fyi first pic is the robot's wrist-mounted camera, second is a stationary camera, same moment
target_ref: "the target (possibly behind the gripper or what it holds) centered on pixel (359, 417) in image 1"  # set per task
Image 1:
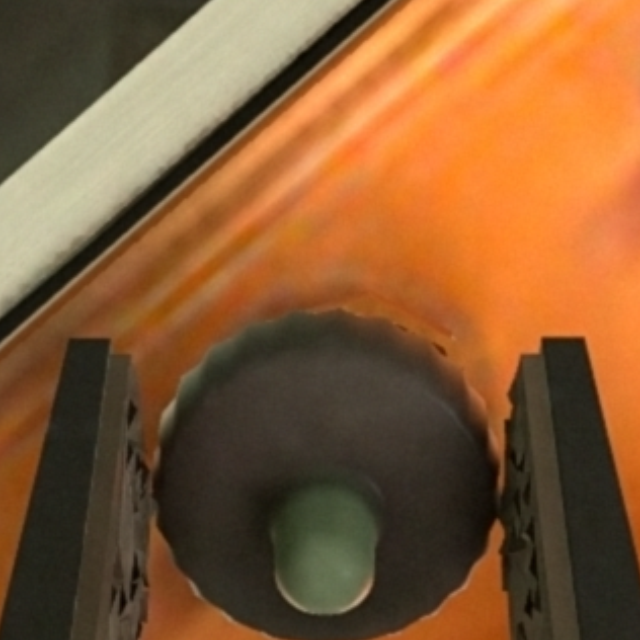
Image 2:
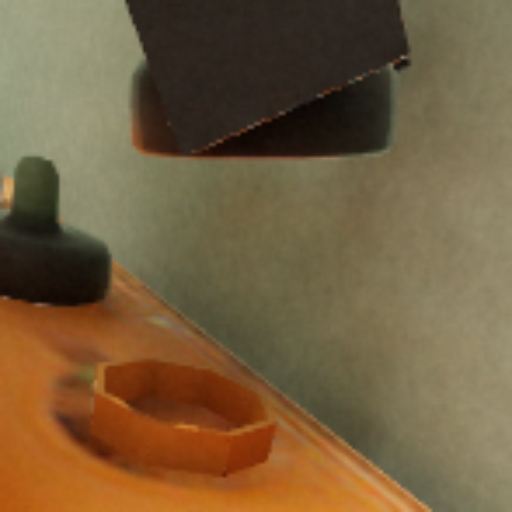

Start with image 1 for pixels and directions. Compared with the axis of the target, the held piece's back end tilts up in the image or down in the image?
down

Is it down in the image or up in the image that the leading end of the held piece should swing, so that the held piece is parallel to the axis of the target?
down

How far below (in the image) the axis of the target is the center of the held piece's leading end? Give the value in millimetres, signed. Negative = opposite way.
-3.4

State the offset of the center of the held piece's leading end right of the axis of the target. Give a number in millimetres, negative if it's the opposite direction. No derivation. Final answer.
-4.1

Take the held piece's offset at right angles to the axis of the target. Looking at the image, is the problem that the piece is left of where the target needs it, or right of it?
It's left of it.
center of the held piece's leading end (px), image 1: (325, 461)
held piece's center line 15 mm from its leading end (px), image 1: (324, 534)
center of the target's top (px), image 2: (185, 392)
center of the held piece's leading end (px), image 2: (262, 151)
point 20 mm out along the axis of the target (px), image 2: (211, 259)
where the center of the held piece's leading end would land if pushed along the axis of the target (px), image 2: (212, 391)
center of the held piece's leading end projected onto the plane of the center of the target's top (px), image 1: (327, 390)
